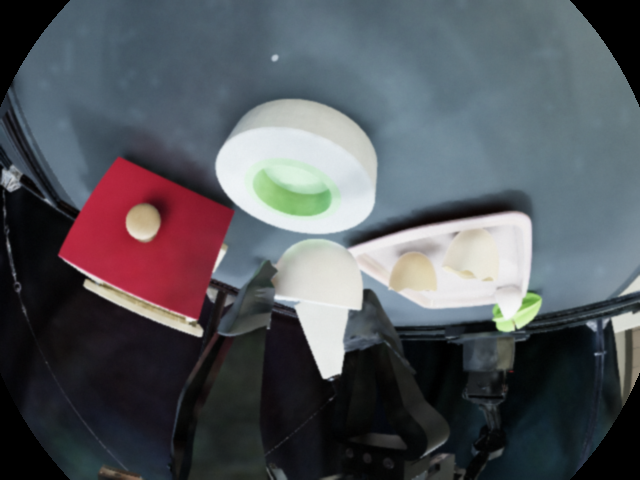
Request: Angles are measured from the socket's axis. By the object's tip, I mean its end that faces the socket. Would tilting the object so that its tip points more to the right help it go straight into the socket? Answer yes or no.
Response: yes

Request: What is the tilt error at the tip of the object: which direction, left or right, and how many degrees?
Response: Left, 3°

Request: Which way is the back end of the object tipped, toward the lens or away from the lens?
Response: Away from the lens

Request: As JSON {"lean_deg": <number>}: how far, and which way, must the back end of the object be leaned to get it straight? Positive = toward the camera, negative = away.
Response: {"lean_deg": 10}

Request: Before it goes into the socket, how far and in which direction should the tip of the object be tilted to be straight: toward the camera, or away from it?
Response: 10° away from the camera

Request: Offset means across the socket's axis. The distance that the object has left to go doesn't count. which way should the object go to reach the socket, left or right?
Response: left

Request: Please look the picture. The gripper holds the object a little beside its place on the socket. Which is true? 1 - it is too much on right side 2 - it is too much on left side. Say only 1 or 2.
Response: 1

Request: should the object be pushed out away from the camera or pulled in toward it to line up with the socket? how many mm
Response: pushed out away from the camera, 5.2 mm

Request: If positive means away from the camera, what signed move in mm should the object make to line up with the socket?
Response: +5.2 mm
